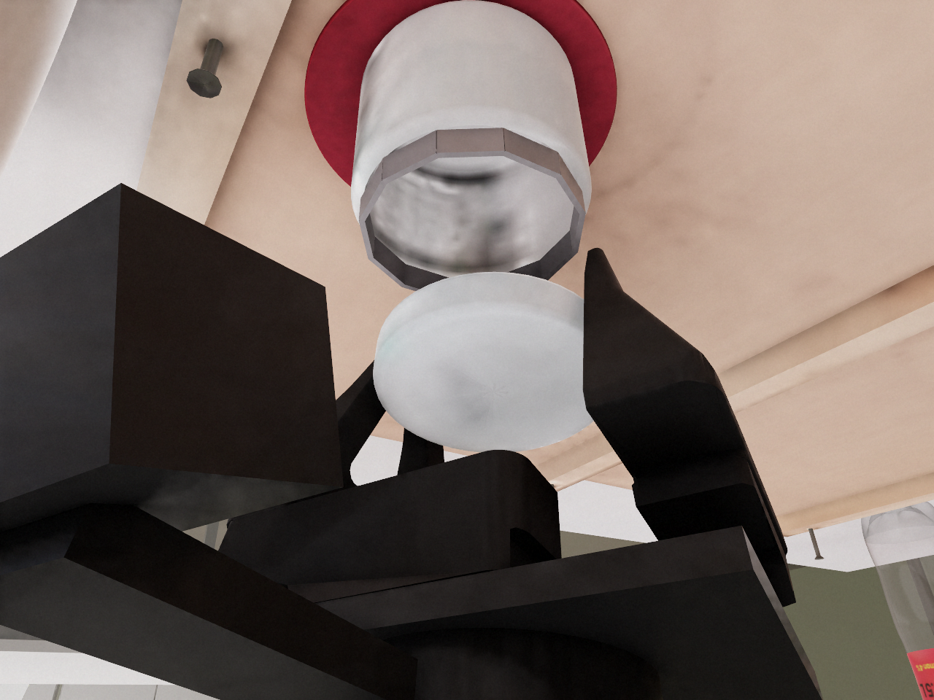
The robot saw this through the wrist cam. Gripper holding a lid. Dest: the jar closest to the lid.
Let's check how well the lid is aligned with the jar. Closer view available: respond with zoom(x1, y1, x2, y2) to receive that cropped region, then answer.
zoom(290, 180, 710, 600)
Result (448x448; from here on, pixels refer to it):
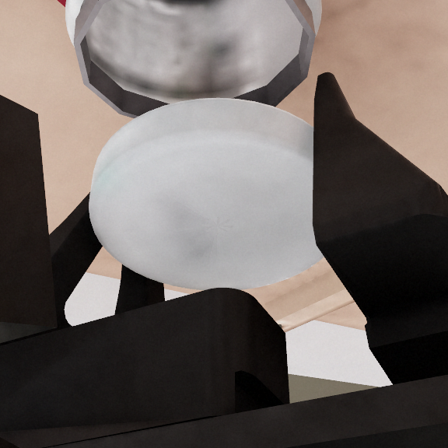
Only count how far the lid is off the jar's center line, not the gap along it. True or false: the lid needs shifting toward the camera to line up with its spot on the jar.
True
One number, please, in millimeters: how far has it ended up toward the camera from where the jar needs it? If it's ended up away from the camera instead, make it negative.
-26.1 mm
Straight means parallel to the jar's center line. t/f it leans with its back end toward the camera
true
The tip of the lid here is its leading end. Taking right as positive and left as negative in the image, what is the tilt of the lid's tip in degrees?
3°
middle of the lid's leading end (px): (217, 190)
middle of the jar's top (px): (194, 60)
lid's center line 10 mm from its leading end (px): (216, 222)
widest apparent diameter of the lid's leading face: 250 px
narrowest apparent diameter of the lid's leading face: 162 px
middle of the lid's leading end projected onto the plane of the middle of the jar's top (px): (213, 126)
